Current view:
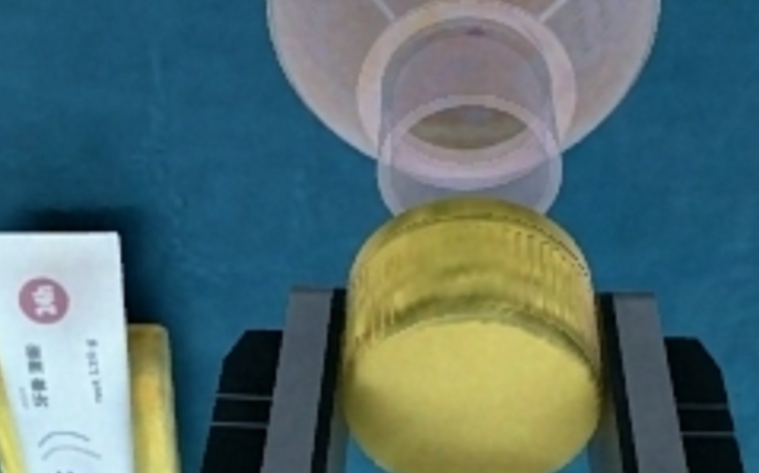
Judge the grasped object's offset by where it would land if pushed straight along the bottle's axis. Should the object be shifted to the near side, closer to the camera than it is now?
Yes
